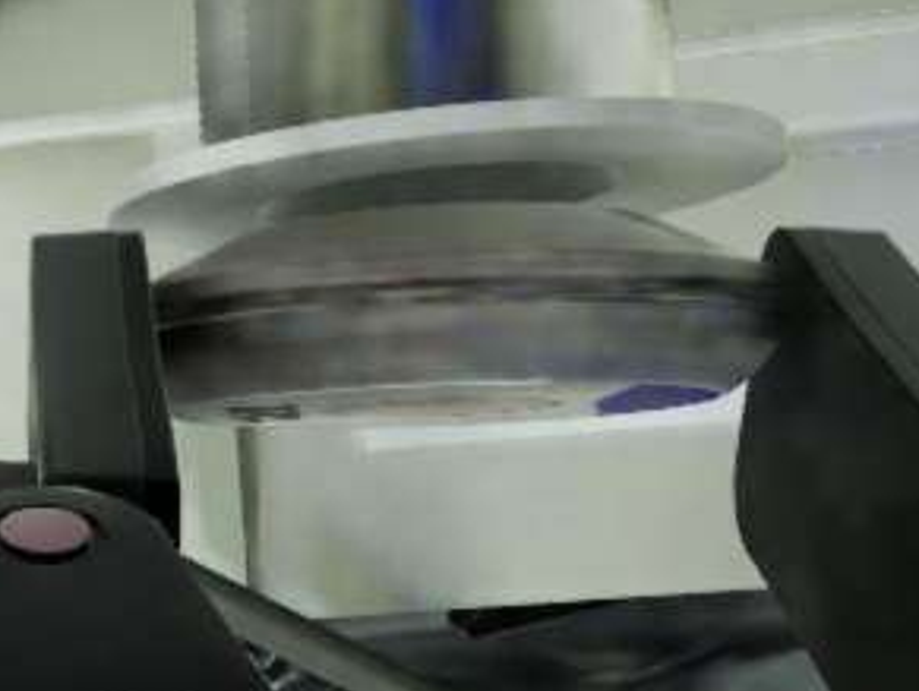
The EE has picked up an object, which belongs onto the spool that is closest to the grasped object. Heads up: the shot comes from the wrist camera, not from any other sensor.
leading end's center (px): (441, 234)
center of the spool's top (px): (437, 200)
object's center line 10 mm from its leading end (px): (447, 387)
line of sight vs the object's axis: 82 deg
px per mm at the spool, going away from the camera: 2.5
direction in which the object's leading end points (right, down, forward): [-0.03, -1.00, 0.09]
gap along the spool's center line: 1.7 mm
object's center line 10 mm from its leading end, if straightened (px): (452, 387)
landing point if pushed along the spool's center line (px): (439, 208)

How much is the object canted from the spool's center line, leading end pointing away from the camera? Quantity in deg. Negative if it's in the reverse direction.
-1

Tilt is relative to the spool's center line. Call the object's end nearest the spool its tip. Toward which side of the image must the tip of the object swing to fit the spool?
Left

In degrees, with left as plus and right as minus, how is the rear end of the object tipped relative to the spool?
+2°
